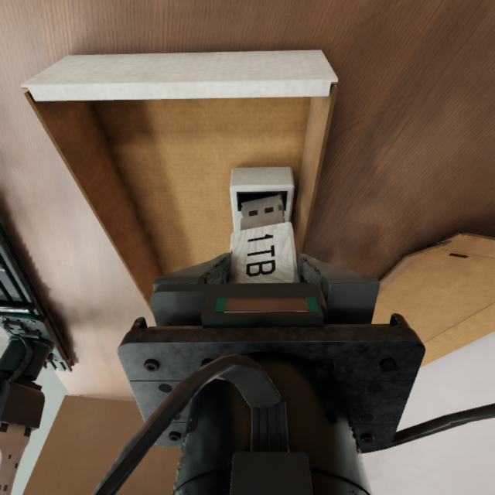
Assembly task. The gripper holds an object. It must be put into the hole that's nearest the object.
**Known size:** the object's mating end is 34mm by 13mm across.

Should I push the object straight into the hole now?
No. Twist the object 14° clockwise, as seen from its tail end. Then slide it straight in.
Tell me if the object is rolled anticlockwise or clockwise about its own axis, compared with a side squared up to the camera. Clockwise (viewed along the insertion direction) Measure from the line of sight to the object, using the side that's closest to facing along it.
Anticlockwise
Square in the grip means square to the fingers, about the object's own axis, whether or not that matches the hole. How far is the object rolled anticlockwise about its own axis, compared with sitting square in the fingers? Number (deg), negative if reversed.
12
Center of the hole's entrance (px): [261, 201]
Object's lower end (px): [262, 203]
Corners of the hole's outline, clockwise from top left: [238, 193], [285, 192], [283, 209], [239, 209]
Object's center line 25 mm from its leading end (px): [263, 223]
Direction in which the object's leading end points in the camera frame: [0.02, -0.75, 0.66]
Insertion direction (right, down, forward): [0.02, -0.75, 0.66]
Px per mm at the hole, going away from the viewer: 0.9
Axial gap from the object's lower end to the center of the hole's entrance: 2 mm
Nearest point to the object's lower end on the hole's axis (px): [261, 203]
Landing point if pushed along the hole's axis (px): [262, 201]
